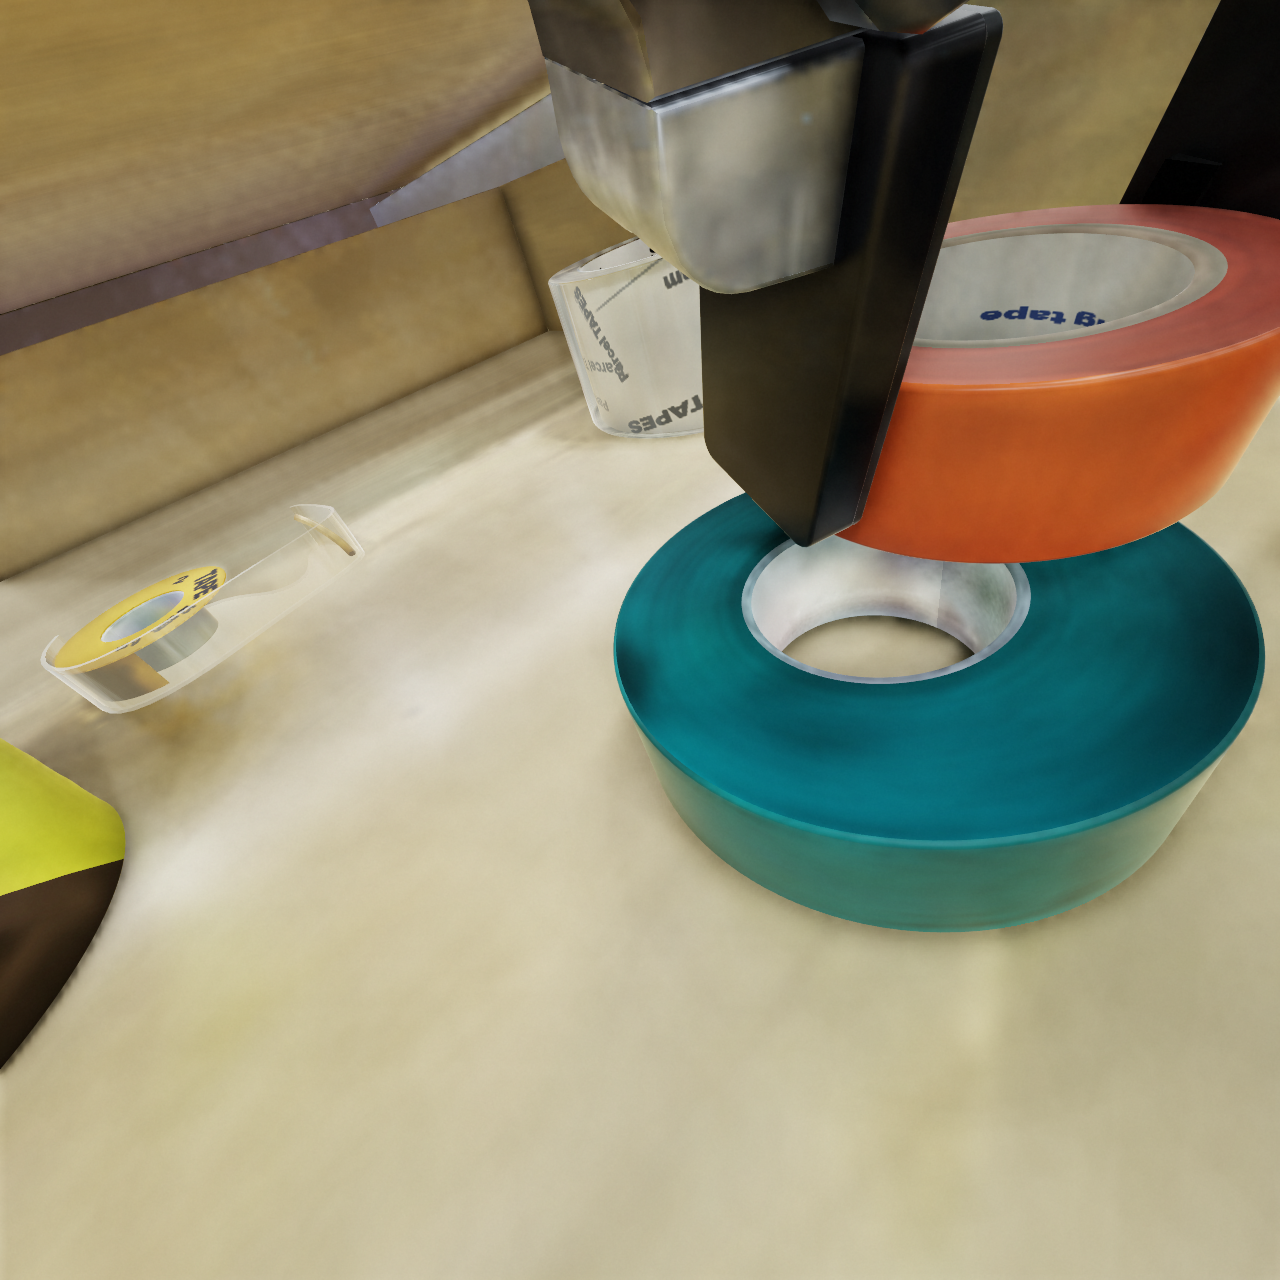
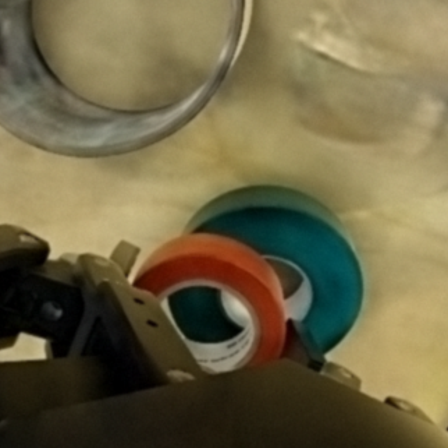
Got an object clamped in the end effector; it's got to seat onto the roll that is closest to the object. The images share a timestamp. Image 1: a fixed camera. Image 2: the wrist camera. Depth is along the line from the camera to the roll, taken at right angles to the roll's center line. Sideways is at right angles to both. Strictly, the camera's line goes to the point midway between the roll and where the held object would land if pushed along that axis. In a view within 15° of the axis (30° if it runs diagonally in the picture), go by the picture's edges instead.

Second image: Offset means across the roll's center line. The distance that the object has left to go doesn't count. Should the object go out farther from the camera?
Yes
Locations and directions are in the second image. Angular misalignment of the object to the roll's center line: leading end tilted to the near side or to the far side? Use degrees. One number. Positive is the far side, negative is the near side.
+5.7
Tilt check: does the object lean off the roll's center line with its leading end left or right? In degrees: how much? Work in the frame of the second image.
1.3° left
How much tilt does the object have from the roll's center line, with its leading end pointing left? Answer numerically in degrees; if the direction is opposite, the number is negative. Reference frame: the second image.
+1.3
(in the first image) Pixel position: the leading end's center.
(965, 438)
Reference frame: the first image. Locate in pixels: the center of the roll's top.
(872, 584)
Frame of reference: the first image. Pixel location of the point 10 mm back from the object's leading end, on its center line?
(982, 360)
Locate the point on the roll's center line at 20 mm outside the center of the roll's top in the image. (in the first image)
(873, 440)
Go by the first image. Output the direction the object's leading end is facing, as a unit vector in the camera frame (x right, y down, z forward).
[0.21, 0.68, 0.70]
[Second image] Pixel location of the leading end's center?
(207, 303)
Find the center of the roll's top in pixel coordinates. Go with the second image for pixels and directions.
(265, 297)
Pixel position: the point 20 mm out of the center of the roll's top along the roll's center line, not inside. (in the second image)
(264, 330)
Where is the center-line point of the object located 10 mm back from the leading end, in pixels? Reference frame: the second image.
(204, 318)
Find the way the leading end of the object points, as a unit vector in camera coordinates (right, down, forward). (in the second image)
[0.01, -0.46, 0.89]
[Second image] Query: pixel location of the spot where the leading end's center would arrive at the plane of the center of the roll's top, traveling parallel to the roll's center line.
(210, 287)
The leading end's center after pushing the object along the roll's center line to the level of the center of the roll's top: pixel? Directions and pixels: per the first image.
(957, 510)
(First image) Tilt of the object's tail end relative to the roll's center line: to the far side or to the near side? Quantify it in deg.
3.4° to the near side
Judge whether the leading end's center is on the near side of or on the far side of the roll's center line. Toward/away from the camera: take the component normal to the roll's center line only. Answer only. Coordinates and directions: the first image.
far side
